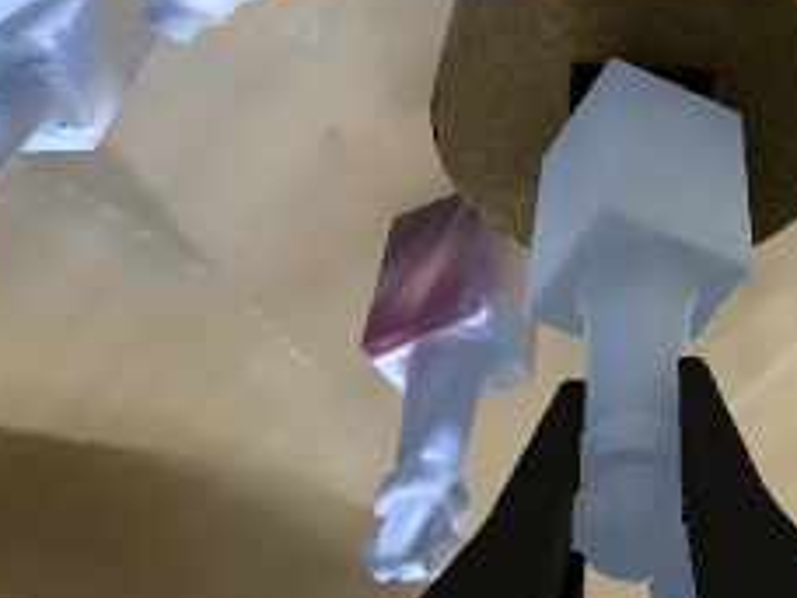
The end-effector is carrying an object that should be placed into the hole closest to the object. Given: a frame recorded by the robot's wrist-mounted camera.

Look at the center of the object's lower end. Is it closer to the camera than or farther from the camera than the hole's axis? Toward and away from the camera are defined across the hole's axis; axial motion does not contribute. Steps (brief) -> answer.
Leading end at (642, 135), hole at (643, 125)
Gap along the axis ≈ 0.5 mm
Pushed straight in, it lands at (642, 132)
Its miss has a component of 7.2 px farther from the camera
Scale that way ≈ 4.75 px/mm
Offset = 7.2 / 4.75 = 1.5 mm
So: farther
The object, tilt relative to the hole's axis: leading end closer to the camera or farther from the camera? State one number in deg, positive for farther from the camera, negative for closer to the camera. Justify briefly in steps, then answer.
If it were straight, the object would be seen about 42° from end-on
It's seen about 41° from end-on
Its tail end leans 42 - 41 = 1° closer to the camera, so its leading end points farther from the camera
So: 1
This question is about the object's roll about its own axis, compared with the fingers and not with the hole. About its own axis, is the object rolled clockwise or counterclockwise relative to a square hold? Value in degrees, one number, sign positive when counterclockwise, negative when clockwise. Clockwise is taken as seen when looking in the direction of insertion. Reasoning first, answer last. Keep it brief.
Across its leading end, its midline runs from (576, 106) to (705, 162)
Square in the fingers, that would run from (567, 135) to (715, 134)
So it's rolled about 30° clockwise
So: -30
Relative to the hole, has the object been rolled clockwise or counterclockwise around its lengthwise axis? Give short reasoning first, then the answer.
Across its leading end, its midline runs from (576, 106) to (705, 162)
Matched to the hole, that would run from (567, 130) to (715, 139)
So it's rolled about 25° clockwise
So: clockwise
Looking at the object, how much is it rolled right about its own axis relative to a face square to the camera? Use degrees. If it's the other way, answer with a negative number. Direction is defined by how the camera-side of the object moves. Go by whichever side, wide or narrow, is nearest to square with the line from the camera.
28
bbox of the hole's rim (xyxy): [562, 60, 728, 186]
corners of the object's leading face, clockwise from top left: (612, 53), (743, 112), (669, 210), (541, 157)
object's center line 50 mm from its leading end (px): (634, 399)
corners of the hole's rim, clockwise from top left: (571, 60), (728, 70), (711, 186), (562, 178)
